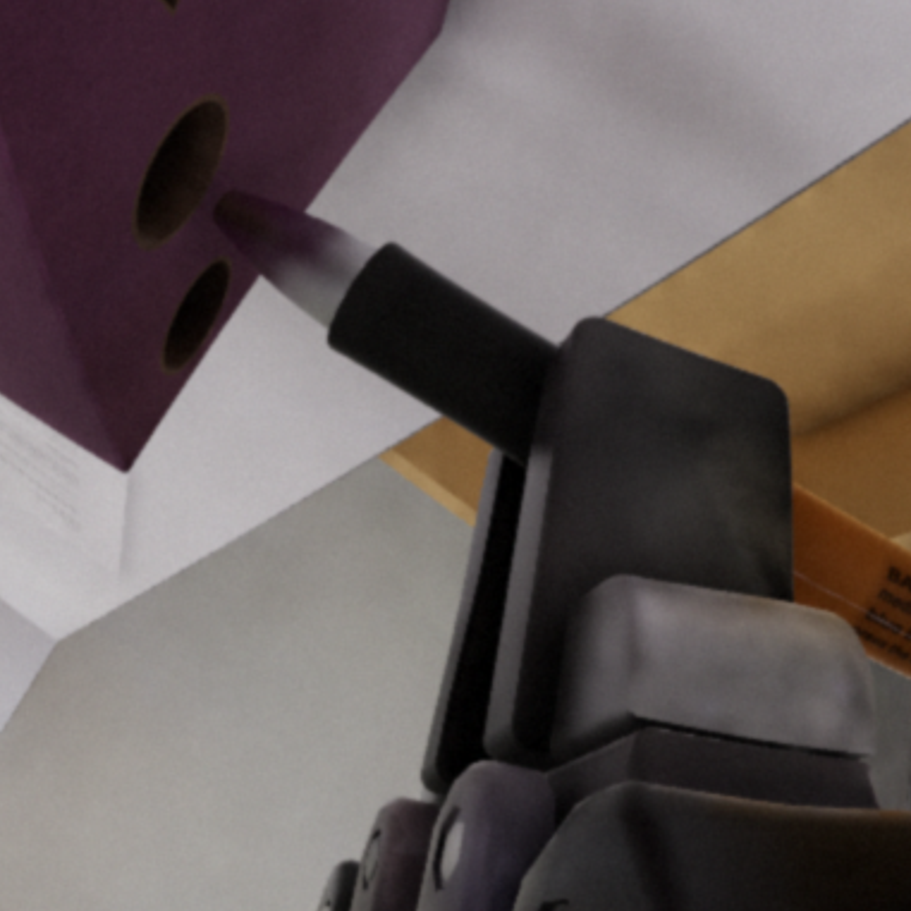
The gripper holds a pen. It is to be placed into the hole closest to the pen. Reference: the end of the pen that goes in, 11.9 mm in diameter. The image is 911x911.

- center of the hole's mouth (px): (182, 172)
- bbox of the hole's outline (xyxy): [137, 100, 225, 242]
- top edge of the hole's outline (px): (219, 103)
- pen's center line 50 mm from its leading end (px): (657, 474)
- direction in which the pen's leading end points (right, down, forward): [-0.86, -0.52, 0.05]
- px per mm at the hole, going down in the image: 11.0
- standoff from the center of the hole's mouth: 1.7 mm
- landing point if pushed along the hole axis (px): (208, 197)
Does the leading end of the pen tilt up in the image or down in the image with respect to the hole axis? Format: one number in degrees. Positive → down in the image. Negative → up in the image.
-5.2
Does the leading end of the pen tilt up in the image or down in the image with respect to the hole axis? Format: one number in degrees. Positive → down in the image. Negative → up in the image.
-5.2
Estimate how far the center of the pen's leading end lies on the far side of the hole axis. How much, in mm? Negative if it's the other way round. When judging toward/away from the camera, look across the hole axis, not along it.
8.8
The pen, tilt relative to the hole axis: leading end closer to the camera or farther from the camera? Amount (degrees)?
farther, 2.9 degrees
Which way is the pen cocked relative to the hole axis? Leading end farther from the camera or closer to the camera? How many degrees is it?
farther, 2.9 degrees
